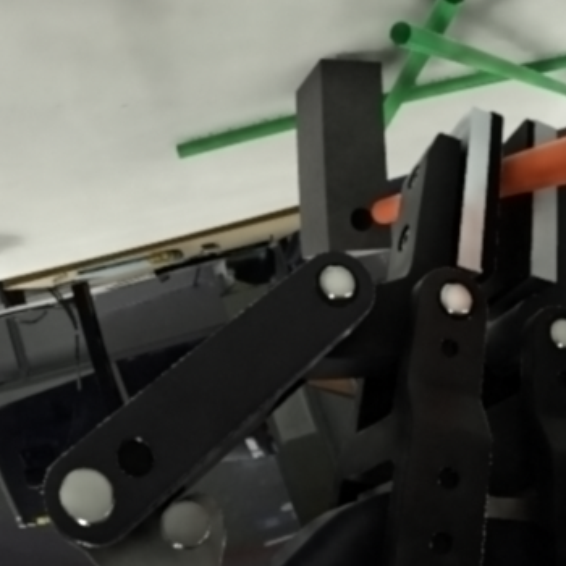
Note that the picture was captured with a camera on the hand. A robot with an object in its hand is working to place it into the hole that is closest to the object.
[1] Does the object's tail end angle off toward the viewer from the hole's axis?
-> yes
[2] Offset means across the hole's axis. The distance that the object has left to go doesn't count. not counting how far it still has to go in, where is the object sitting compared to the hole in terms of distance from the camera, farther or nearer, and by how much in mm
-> farther, 3.2 mm
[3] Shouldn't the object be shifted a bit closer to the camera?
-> Yes
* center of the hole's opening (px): (361, 219)
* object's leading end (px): (383, 211)
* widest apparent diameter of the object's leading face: 23 px
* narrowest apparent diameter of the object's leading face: 22 px
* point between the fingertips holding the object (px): (496, 145)
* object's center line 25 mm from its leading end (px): (405, 205)
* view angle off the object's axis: 16°
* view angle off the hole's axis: 19°
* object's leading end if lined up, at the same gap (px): (374, 214)
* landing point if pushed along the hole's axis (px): (369, 216)
